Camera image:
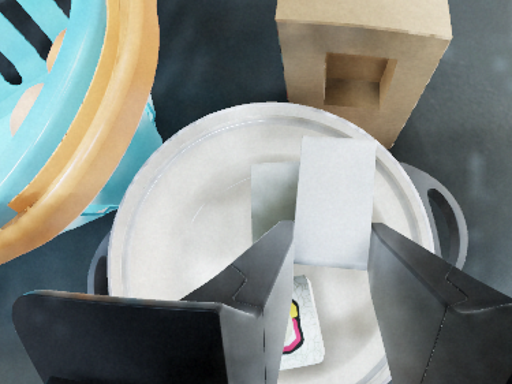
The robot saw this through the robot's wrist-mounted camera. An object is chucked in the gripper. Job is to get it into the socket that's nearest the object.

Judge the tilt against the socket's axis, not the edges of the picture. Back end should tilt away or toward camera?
toward
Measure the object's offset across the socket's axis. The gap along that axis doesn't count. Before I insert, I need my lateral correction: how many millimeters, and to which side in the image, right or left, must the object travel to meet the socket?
3.8 mm, right
